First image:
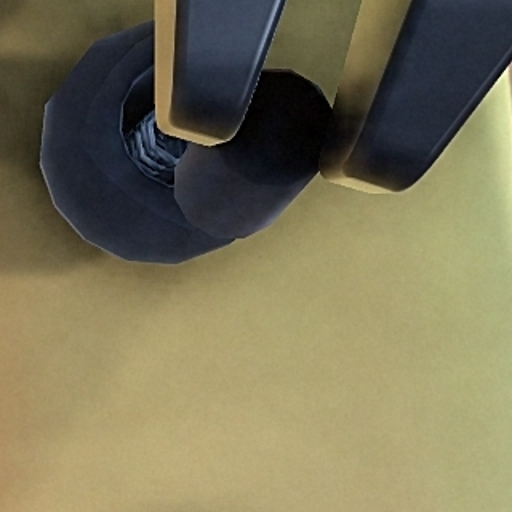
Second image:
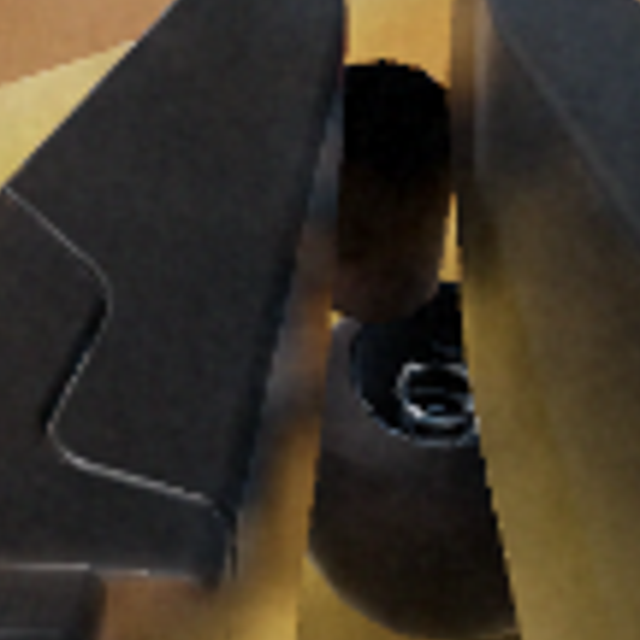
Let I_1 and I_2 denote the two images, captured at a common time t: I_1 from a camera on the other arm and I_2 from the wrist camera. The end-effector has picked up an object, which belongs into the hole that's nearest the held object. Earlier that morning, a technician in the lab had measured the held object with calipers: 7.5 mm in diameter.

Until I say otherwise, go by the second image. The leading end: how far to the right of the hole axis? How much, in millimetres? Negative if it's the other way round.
-3.6
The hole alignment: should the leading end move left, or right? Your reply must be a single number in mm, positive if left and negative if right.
-3.6
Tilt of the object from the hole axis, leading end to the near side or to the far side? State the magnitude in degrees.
5° to the far side
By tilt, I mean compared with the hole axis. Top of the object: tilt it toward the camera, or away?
Away
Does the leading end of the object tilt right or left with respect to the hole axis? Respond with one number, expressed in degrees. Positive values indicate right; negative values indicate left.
-6
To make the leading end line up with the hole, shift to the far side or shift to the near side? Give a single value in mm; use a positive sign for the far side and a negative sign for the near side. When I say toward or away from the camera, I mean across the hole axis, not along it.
-4.2
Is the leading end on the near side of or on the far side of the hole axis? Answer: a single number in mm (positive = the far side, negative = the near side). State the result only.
4.2
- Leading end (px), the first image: [228, 187]
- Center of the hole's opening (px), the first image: [186, 121]
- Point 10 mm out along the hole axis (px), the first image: [228, 86]
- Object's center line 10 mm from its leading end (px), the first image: [264, 139]
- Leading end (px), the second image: [370, 265]
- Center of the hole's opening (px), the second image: [441, 364]
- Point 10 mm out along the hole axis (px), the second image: [438, 232]
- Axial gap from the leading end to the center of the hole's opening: 2.7 mm
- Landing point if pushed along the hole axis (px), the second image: [371, 300]
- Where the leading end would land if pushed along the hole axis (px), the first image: [216, 194]
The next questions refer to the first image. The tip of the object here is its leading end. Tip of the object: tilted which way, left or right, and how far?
4° to the right
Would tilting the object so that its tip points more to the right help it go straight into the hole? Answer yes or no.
no
